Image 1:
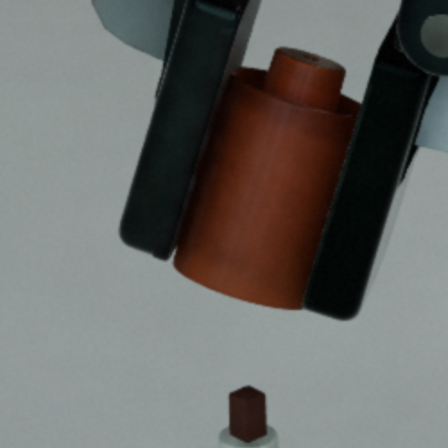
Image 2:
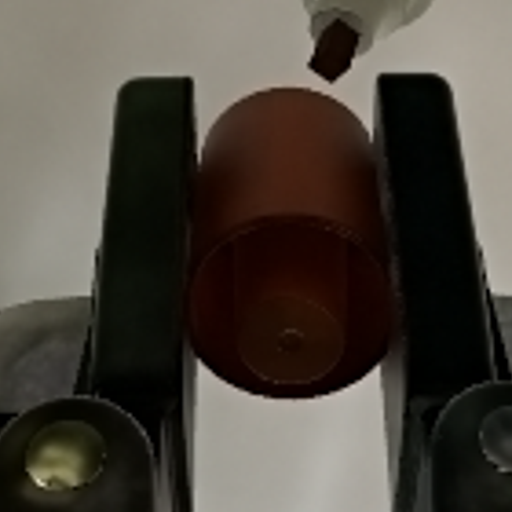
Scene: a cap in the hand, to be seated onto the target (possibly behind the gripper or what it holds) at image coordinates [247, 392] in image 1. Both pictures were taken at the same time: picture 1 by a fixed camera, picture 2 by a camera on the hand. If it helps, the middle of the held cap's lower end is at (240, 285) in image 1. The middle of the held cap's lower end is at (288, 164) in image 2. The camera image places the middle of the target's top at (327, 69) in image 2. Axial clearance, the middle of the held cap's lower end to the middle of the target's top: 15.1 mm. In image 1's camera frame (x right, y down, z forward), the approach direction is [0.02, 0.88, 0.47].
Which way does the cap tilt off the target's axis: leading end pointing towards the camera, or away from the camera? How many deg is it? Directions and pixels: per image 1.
Towards, 14 deg
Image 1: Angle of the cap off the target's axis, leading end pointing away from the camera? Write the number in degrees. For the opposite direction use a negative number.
-14
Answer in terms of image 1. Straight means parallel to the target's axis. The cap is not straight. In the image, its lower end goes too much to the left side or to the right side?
left
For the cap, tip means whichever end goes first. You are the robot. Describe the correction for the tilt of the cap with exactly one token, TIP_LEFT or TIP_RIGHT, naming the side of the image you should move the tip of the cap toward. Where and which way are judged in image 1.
TIP_RIGHT
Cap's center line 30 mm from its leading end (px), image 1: (311, 59)
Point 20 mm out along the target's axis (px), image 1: (243, 250)
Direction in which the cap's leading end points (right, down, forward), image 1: [-0.30, 0.93, 0.23]
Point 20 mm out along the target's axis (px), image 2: (279, 198)
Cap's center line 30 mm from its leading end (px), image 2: (290, 340)
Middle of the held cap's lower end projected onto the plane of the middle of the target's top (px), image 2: (323, 68)
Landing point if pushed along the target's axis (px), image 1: (243, 392)
